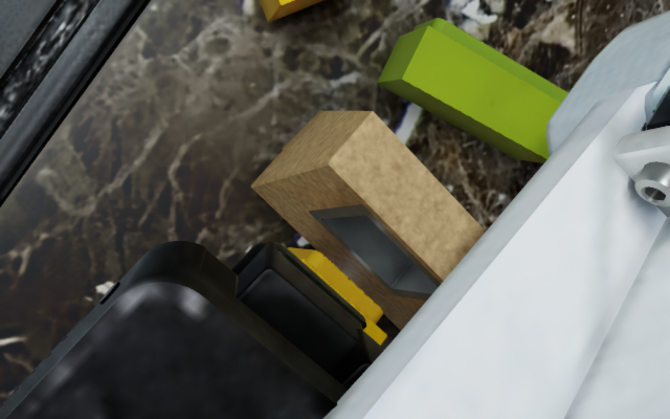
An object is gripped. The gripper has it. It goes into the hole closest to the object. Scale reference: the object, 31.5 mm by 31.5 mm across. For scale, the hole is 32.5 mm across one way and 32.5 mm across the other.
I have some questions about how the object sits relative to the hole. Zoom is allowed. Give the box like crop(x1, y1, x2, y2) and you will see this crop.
crop(200, 109, 510, 419)
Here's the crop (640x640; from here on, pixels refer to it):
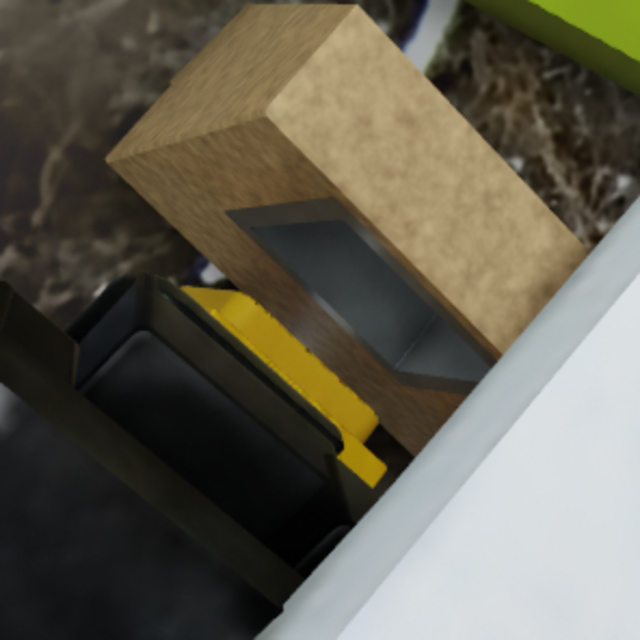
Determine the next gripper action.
Shift the object 5.9 mm right and 2.6 mm away from the camera. Then slide it straight in.
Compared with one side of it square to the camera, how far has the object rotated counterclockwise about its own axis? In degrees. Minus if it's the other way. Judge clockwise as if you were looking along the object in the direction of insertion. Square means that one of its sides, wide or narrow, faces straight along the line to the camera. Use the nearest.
-21
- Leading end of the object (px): (277, 350)
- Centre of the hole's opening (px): (372, 302)
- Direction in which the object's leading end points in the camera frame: [0.61, -0.74, 0.28]
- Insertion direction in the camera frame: [0.62, -0.73, 0.29]
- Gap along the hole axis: 14.3 mm
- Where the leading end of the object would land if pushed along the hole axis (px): (341, 271)
